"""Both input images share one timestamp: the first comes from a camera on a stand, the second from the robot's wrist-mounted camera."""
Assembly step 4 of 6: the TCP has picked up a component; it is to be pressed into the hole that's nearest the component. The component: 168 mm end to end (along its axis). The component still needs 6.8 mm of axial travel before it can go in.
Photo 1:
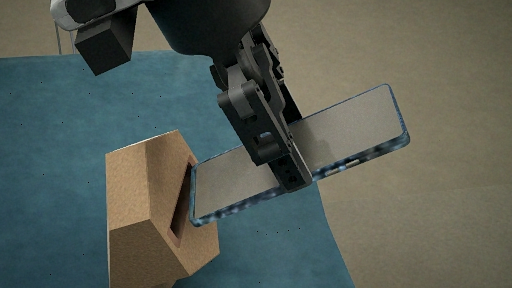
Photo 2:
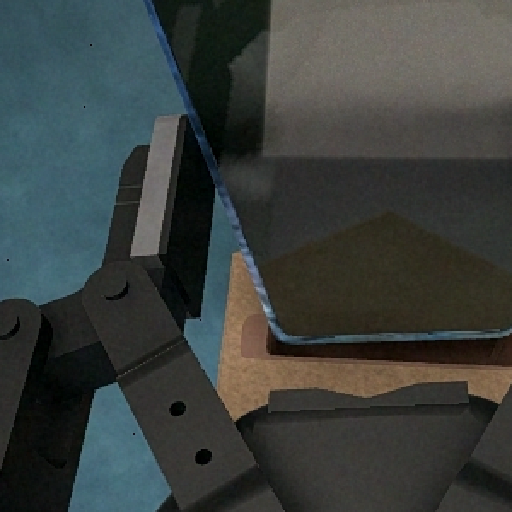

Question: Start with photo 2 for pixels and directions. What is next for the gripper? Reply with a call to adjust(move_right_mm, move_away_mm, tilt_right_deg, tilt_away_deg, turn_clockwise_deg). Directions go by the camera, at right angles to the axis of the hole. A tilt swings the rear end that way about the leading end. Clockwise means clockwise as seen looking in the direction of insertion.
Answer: adjust(0.0, 0.6, 9, 2, 0)
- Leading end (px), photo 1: [191, 196]
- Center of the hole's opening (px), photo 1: [184, 199]
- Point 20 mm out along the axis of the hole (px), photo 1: [207, 192]
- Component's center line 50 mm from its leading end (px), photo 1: [251, 172]
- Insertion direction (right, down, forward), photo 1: [-0.89, 0.28, 0.35]
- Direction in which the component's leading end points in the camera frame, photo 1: [-0.90, 0.38, 0.23]
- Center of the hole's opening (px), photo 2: [391, 339]
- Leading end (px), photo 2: [393, 330]
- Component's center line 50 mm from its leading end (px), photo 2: [382, 230]
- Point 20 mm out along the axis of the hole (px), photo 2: [398, 305]
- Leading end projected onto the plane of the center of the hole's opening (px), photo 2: [391, 341]
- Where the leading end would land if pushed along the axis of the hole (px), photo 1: [183, 199]
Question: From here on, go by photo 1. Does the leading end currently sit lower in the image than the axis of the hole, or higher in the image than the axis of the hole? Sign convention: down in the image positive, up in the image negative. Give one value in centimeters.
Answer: -0.06
